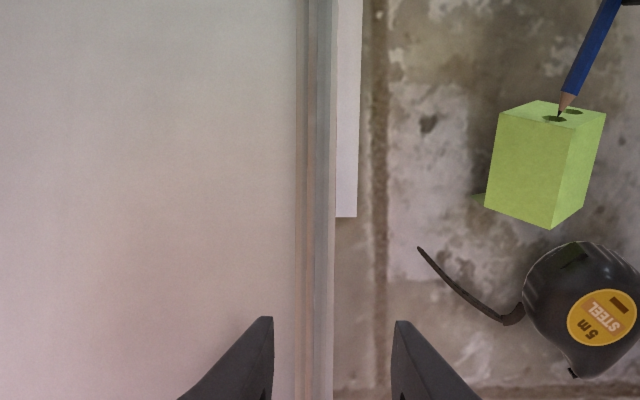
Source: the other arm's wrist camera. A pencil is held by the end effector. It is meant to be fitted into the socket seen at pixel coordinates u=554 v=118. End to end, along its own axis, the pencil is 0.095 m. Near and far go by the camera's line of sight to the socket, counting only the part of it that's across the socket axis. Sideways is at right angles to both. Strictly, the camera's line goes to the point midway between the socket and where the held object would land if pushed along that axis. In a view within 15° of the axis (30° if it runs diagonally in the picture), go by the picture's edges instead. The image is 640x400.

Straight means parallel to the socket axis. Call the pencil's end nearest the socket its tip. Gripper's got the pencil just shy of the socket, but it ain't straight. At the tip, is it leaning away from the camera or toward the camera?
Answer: Toward
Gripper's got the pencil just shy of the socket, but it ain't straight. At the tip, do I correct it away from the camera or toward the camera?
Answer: Away
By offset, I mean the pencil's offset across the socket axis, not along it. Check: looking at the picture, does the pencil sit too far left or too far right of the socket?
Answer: Too far right
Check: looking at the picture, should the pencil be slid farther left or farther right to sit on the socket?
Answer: Farther left
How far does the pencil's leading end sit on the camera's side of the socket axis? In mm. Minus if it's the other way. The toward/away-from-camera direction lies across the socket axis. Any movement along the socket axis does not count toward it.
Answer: 7.2
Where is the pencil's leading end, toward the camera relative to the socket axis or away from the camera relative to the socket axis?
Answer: Toward
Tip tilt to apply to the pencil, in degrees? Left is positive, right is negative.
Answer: -13°
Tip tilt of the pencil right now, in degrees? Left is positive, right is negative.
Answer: +13°
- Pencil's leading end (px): [557, 117]
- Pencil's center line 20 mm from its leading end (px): [578, 73]
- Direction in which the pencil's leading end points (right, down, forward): [-0.31, 0.90, 0.29]
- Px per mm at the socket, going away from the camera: 0.5
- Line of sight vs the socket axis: 76°
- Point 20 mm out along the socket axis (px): [563, 74]
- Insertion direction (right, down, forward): [-0.02, 0.91, 0.42]
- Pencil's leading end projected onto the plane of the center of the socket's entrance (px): [556, 122]
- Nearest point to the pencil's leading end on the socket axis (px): [555, 113]
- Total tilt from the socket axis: 18°
